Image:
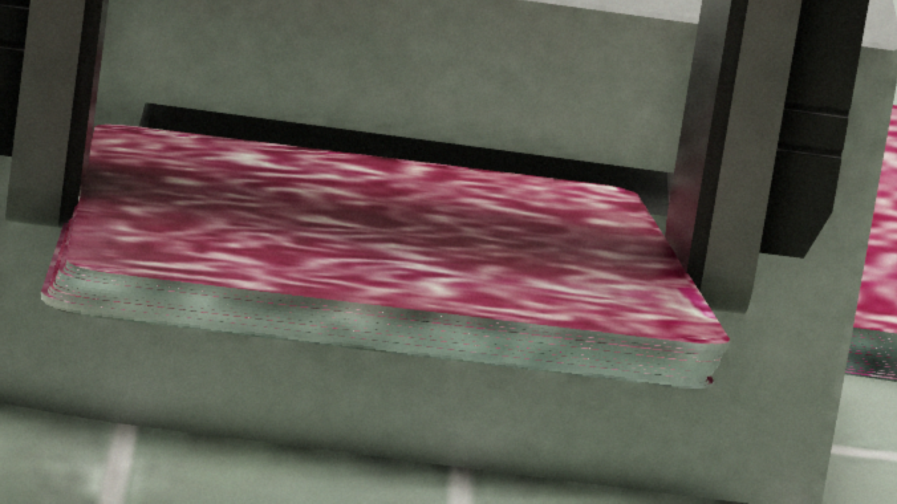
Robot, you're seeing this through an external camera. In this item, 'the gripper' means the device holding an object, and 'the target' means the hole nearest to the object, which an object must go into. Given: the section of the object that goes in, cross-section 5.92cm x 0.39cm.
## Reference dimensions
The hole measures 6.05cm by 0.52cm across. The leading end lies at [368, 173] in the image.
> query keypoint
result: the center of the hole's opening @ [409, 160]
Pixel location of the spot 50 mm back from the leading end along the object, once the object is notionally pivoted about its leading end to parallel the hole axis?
[341, 356]

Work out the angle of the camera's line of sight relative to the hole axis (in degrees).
21°

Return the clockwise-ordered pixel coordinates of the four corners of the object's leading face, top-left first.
[111, 122], [619, 186], [614, 222], [106, 158]

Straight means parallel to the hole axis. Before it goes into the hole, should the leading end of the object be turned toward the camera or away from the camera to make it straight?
toward

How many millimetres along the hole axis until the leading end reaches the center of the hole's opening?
15.7 mm

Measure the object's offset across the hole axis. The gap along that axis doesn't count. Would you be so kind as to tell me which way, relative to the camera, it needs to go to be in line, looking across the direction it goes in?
Away from the camera

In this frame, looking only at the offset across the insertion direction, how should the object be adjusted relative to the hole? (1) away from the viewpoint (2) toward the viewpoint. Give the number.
1

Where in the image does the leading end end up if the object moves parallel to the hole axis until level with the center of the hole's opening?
[375, 123]

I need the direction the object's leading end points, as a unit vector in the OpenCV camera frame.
[-0.10, -0.14, 0.98]

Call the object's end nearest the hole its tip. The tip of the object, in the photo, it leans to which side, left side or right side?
left

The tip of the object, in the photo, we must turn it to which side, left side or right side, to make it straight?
right

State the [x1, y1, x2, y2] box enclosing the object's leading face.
[106, 122, 619, 222]

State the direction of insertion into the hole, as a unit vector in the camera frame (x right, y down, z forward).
[-0.02, -0.34, 0.94]
